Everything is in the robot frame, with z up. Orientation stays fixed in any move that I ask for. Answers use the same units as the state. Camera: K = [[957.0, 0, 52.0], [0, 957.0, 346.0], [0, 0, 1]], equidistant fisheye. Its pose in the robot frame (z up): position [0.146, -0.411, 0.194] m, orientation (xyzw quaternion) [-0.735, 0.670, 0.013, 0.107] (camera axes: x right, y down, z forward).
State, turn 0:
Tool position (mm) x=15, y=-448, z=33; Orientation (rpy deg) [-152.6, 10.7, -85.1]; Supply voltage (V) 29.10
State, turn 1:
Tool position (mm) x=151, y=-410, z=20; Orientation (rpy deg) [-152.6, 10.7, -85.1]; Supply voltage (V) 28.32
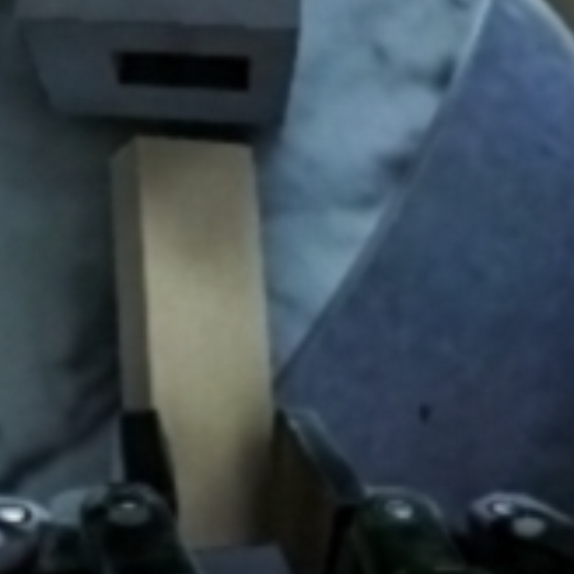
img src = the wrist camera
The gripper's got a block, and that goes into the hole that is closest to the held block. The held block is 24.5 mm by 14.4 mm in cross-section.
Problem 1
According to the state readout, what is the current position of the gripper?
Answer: x=151, y=-410, z=20

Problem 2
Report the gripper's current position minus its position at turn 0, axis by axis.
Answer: x=136, y=38, z=-13
